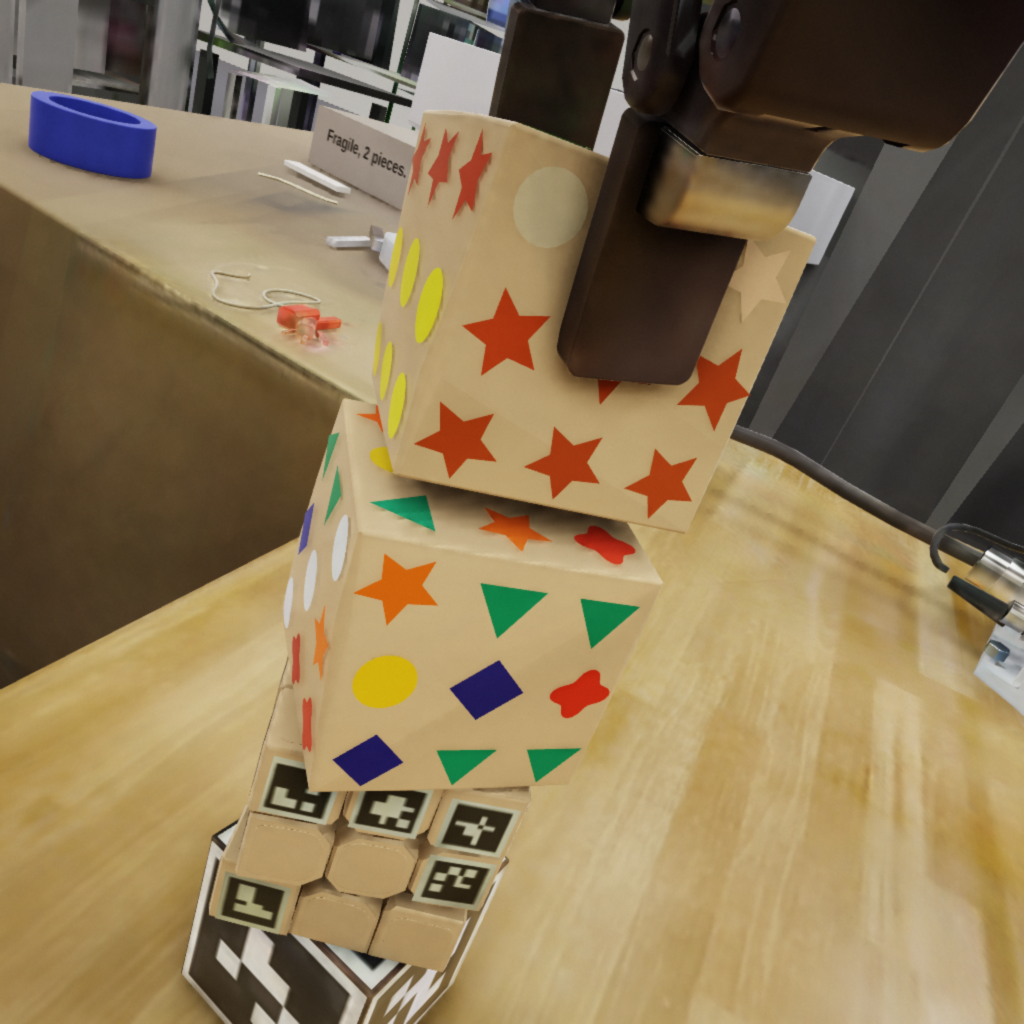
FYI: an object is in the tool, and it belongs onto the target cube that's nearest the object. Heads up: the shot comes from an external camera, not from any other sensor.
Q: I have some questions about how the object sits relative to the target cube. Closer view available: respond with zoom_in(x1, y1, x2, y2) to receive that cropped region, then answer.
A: zoom_in(220, 100, 780, 660)
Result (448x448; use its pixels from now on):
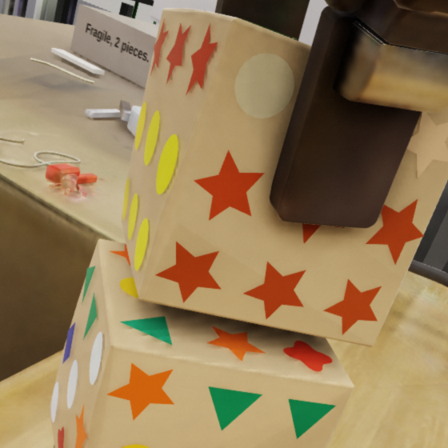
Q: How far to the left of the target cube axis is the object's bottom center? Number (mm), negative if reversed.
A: -2.1
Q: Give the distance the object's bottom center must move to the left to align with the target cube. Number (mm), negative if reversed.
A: 2.1
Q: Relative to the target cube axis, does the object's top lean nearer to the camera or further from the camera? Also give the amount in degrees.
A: 4° further
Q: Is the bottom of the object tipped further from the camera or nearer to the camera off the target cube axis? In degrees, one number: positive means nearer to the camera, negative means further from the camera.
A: 4
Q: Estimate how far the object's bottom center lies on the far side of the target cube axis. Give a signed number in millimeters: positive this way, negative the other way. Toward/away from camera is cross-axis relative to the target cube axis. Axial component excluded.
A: 4.9
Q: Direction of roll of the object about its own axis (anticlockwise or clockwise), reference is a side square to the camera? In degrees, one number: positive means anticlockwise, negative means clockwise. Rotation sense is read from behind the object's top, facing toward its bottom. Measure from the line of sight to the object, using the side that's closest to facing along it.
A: 19
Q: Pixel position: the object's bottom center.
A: [234, 281]
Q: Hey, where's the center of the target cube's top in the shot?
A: [218, 302]
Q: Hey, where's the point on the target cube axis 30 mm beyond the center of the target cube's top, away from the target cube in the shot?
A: [257, 189]
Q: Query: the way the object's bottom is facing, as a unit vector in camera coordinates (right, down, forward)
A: [-0.30, 0.88, 0.36]
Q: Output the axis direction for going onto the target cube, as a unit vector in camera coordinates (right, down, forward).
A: [-0.31, 0.85, 0.43]
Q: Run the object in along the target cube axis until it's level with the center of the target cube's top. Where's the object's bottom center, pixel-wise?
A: [228, 297]
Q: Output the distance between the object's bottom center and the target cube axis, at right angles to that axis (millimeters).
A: 5.3
